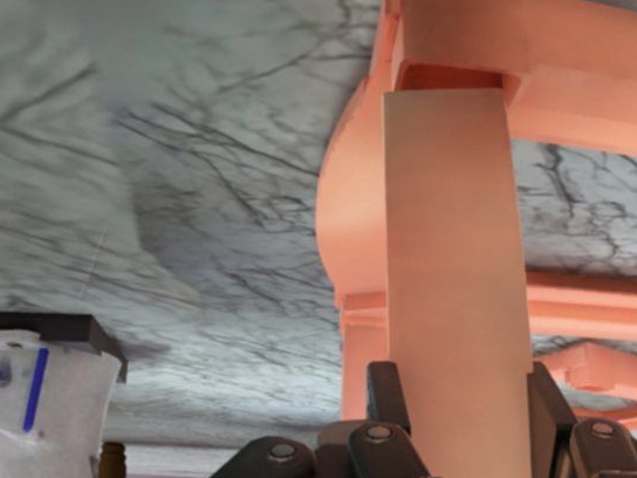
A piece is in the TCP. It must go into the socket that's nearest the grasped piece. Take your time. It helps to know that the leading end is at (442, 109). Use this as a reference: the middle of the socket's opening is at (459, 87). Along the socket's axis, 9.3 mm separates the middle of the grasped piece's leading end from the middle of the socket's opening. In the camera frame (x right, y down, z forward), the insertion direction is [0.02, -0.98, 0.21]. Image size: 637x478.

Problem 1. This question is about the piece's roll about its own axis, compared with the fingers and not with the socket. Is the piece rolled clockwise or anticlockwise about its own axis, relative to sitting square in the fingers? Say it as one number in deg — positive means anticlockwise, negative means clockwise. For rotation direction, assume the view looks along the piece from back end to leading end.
7.9
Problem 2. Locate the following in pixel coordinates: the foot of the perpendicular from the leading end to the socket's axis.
(461, 111)
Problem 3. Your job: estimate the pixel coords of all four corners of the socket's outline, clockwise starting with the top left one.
(406, 61), (525, 76), (507, 112), (396, 100)
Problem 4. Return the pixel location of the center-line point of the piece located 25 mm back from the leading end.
(448, 177)
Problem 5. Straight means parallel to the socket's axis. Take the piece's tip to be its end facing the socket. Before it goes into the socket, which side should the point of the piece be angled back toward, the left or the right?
It should be angled back toward the right.
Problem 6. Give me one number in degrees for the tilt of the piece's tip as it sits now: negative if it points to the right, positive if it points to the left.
+1.7°
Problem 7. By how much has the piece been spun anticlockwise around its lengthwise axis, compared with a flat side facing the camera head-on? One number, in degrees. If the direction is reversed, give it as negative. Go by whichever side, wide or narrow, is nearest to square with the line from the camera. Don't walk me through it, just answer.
-3.2
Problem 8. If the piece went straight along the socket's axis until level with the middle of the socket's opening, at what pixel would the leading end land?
(441, 85)
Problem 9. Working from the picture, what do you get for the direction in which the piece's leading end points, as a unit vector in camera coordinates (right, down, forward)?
[-0.01, -0.97, 0.23]
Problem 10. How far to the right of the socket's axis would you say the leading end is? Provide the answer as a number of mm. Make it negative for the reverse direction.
-5.6
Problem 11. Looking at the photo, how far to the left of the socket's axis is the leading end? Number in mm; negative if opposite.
5.6
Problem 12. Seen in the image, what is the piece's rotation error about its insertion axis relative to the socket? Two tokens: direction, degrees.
anticlockwise 10.8
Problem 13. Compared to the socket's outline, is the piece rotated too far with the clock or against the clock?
against
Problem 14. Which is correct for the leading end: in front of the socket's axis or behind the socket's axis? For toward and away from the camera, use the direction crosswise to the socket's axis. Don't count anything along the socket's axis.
In front
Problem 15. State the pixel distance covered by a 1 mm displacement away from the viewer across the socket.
1.9
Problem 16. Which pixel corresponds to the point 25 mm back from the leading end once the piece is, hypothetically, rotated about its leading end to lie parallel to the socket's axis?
(445, 178)
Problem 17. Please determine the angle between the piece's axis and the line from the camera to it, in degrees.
53.2
